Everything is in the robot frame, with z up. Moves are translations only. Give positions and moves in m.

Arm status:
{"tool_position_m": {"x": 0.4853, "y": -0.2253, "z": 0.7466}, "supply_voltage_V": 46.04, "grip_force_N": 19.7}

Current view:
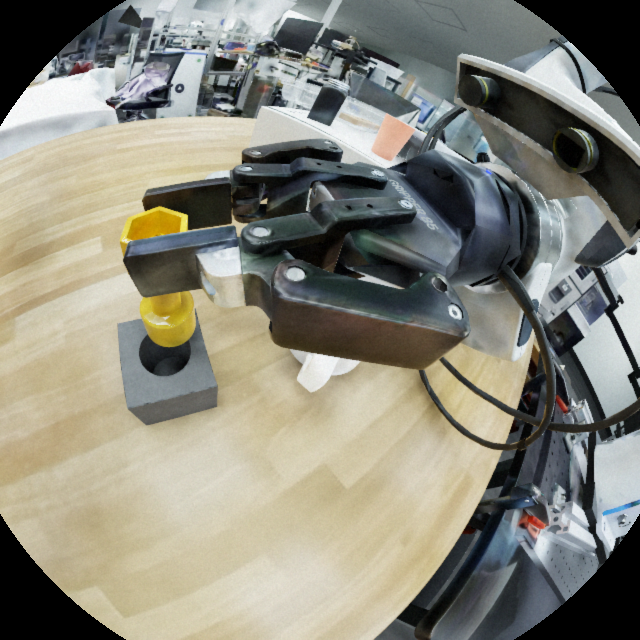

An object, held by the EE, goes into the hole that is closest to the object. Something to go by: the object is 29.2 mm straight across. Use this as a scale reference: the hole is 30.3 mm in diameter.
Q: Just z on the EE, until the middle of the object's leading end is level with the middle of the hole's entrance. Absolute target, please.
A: {"x": 0.4853, "y": -0.2253, "z": 0.7428}
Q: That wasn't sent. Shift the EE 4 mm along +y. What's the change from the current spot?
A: {"x": 0.0000, "y": 0.0040, "z": 0.0000}
